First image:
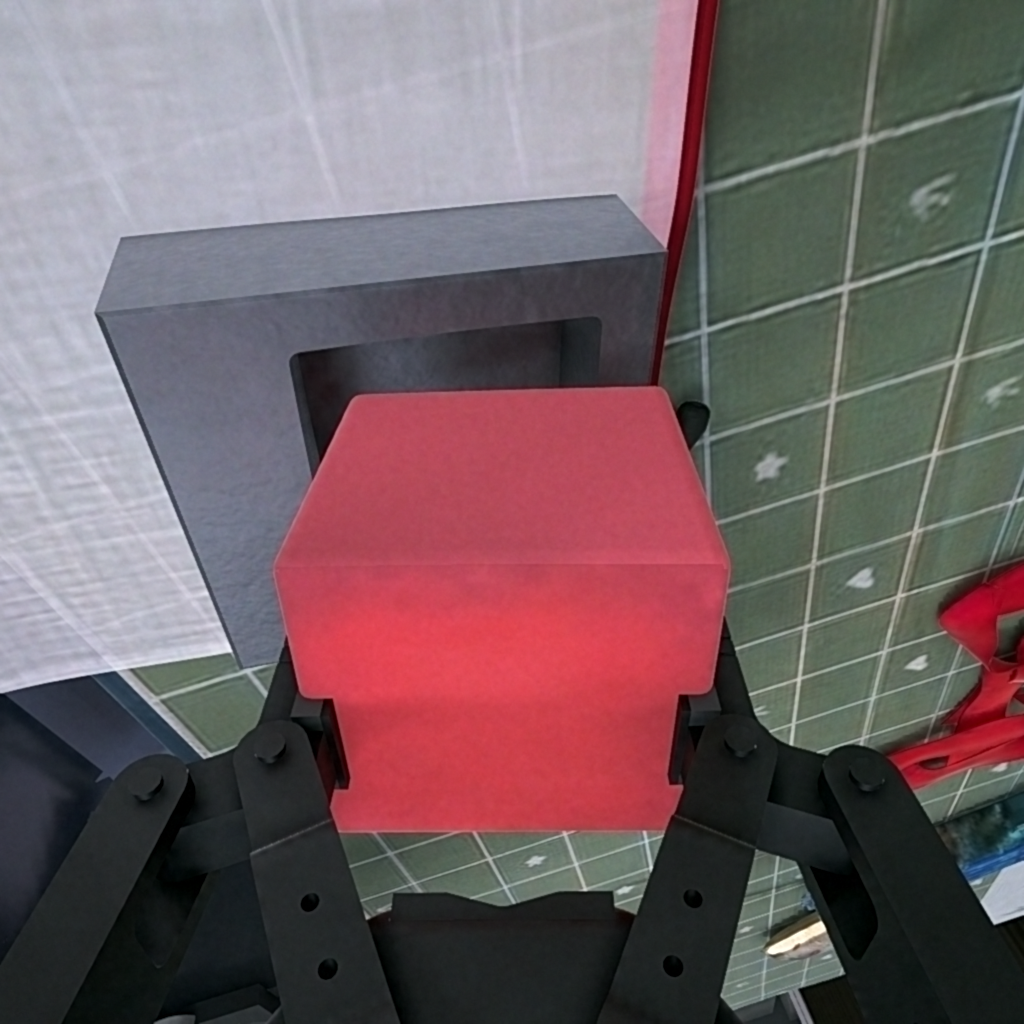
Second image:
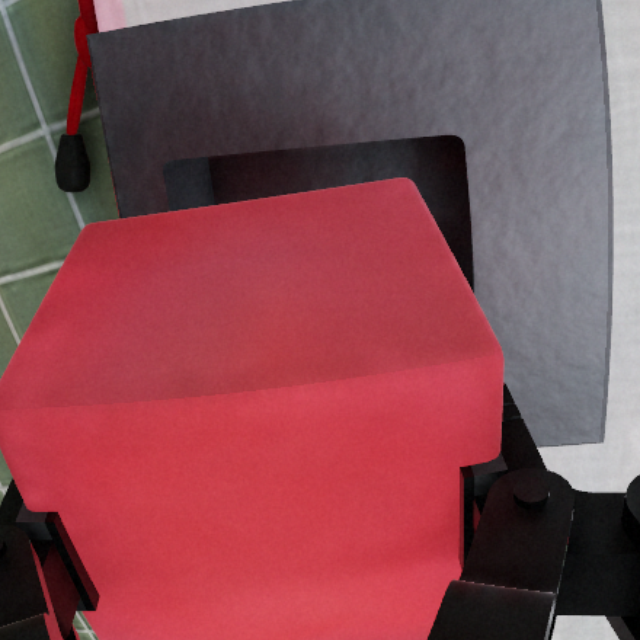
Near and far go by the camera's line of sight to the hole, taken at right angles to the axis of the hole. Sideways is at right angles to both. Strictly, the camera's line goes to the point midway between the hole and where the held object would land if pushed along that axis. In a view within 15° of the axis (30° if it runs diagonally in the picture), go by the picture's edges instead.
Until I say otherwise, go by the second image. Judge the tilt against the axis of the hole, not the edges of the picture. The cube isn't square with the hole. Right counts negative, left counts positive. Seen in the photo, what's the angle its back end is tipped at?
-15.5°

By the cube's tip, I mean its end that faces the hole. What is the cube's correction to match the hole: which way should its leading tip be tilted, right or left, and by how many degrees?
Right, 15.5 degrees

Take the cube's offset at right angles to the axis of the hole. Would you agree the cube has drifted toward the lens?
No

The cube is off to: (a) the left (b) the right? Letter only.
a
